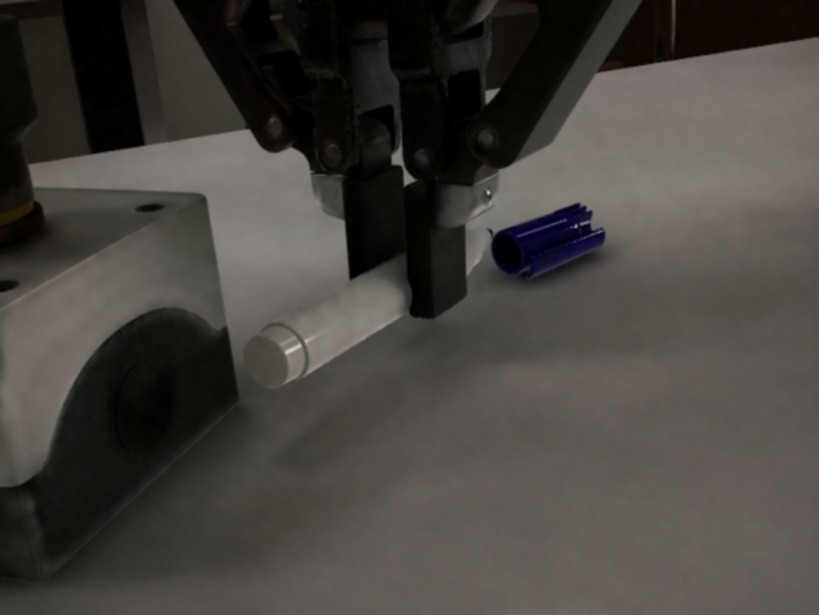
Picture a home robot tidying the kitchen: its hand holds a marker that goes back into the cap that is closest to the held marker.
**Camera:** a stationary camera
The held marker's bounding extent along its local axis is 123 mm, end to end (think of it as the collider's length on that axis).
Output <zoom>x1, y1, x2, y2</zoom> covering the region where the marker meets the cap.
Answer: <zoom>420, 170, 590, 340</zoom>
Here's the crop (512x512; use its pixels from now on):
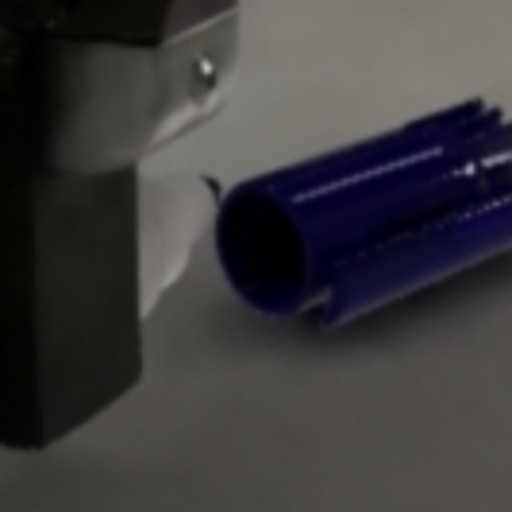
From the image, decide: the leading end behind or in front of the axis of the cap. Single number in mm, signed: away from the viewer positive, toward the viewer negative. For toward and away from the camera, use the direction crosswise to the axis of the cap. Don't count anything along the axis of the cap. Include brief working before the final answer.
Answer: Leading end at (215, 187), cap at (262, 249)
Gap along the axis ≈ 6.1 mm
Pushed straight in, it lands at (255, 173)
Its miss has a component of 19.2 px toward the viewer
Scale that way ≈ 6.12 px/mm
Offset = 19.2 / 6.12 = 3.1 mm
Final answer: -3.1
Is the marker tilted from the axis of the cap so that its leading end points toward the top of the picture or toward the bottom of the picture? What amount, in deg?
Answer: Up, 5 degrees
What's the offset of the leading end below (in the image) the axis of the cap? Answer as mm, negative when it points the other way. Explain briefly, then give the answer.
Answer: Leading end at (215, 187), cap at (262, 249)
Gap along the axis ≈ 6.1 mm
Pushed straight in, it lands at (255, 173)
Its miss has a component of 74.3 px toward the top of the picture
Scale that way ≈ 9.19 px/mm
Offset = 74.3 / 9.19 = 8.1 mm
Final answer: -8.1
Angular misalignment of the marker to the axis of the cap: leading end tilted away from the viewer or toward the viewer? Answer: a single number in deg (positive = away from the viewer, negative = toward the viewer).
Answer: 21
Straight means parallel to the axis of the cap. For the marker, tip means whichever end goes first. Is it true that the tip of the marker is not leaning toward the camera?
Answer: Yes
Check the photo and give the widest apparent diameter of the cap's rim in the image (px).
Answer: 121 px
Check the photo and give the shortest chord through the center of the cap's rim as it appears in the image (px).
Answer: 80 px
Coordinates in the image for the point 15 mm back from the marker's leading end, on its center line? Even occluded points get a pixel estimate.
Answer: (155, 222)
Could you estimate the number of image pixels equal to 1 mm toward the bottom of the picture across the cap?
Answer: 9.2
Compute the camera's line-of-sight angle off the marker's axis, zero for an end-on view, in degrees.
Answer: 28 degrees
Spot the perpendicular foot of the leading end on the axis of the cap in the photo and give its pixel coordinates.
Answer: (222, 264)
